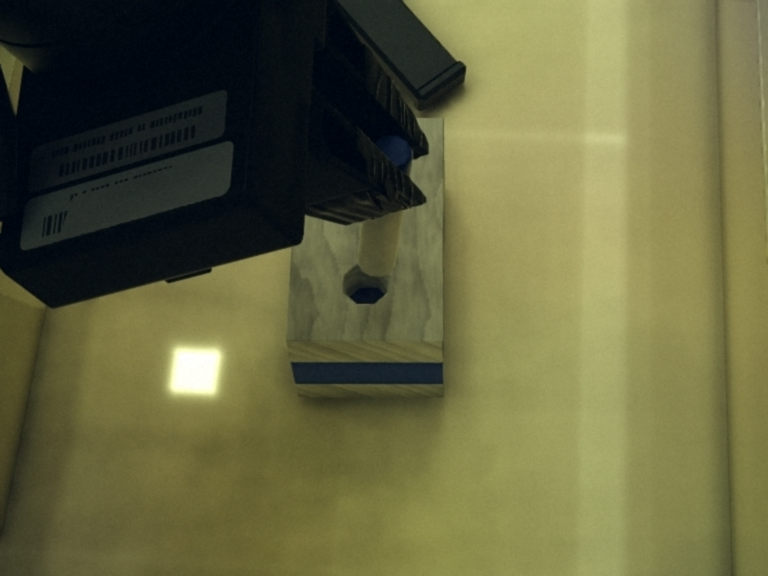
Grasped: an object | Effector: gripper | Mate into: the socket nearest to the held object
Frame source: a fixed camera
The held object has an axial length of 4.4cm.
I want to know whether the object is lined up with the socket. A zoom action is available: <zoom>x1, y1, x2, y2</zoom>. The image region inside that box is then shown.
<zoom>320, 190, 470, 340</zoom>
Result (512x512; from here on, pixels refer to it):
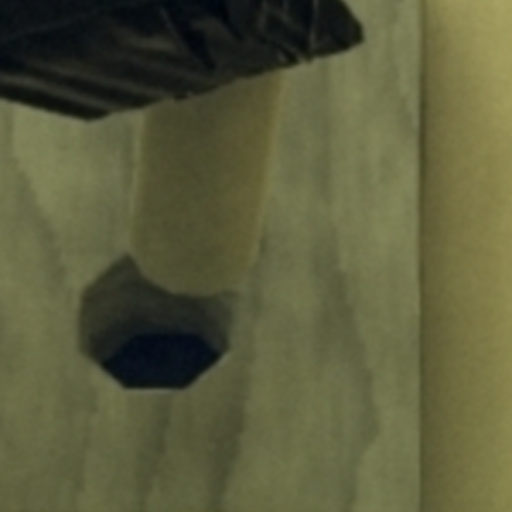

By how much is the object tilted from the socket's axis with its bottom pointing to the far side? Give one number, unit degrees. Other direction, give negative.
-1

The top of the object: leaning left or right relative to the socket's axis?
Right

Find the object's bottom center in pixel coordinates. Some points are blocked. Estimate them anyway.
(192, 241)

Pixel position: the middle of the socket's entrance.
(157, 320)

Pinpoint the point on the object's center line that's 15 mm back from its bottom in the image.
(209, 122)

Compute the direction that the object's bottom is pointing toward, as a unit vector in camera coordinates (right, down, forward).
[-0.08, 0.50, 0.87]

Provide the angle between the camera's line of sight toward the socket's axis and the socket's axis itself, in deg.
29°

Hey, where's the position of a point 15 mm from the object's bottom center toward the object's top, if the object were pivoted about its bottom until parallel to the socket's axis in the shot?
(182, 126)

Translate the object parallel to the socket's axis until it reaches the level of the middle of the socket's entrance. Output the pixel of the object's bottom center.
(199, 318)
